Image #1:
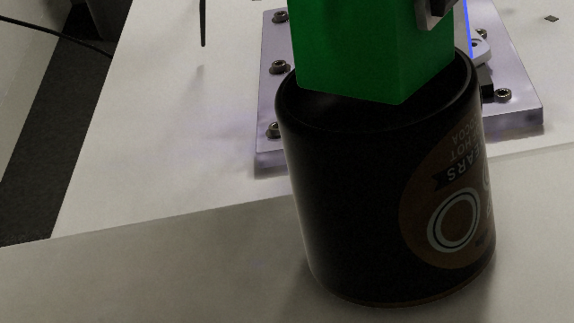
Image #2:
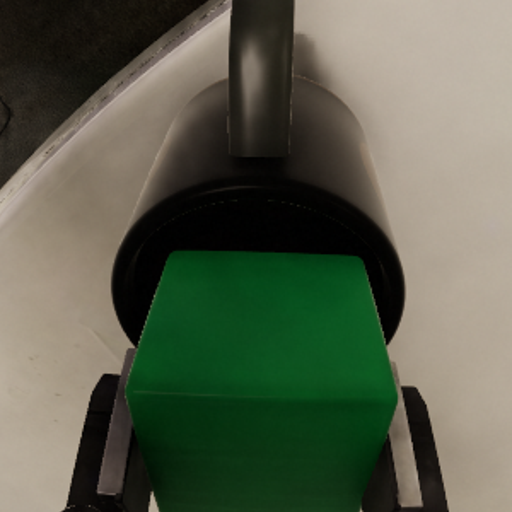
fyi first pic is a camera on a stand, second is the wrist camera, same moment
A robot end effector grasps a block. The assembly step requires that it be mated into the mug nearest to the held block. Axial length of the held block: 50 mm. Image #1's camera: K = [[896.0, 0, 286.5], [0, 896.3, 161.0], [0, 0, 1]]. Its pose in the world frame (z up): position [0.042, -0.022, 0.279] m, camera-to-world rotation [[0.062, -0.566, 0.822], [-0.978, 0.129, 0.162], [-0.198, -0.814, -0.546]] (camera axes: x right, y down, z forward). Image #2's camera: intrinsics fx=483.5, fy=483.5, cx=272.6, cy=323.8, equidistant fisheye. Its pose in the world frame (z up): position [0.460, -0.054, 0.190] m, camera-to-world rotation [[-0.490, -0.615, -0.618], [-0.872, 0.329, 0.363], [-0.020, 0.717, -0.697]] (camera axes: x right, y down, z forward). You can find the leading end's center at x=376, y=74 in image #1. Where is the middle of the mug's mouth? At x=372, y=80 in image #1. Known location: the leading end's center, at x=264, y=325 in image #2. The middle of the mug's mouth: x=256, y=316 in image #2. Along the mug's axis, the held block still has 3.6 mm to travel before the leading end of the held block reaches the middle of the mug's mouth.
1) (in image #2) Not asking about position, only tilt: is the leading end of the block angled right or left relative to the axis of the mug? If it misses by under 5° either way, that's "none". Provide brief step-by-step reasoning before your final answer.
Leading end at x=264, y=325
50 mm back along its center line: x=260, y=476
If it were straight, that would be at x=256, y=489
The difference has a component of 2.4 px right
At about 4.67 px/mm, that's 2.4 / 4.67 = 0.5 mm
Its back end leans asin(0.5 / 50) = 1° that way, so its leading end points left
So: none
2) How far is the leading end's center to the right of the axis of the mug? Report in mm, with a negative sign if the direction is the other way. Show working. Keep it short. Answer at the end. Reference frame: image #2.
Leading end at x=264, y=325, mug at x=256, y=316
Gap along the axis ≈ 3.6 mm
Pushed straight in, it lands at x=264, y=316
Its miss has a component of 8.0 px right
Scale that way ≈ 3.47 px/mm
Offset = 8.0 / 3.47 = 2.3 mm
So: 2.3
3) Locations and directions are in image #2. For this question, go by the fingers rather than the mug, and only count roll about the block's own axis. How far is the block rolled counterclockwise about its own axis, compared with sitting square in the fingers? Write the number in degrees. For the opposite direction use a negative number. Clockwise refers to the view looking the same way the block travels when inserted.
1
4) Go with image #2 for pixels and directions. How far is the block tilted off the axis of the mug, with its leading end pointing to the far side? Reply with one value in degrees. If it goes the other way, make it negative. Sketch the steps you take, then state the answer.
Leading end at x=264, y=325
50 mm back along its center line: x=260, y=476
If it were straight, that would be at x=256, y=489
The difference has a component of 11.6 px to the near side
At about 1.96 px/mm, that's 11.6 / 1.96 = 5.9 mm
Its back end leans asin(5.9 / 50) = 7° that way, so its leading end points to the far side
So: 7
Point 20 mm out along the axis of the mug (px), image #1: x=365, y=39
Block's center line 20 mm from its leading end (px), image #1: x=373, y=29
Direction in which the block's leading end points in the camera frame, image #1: [0.12, 0.87, 0.48]
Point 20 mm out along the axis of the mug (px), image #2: x=253, y=371
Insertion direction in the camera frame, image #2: [0.02, -0.72, 0.70]
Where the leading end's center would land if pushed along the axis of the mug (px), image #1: x=377, y=81
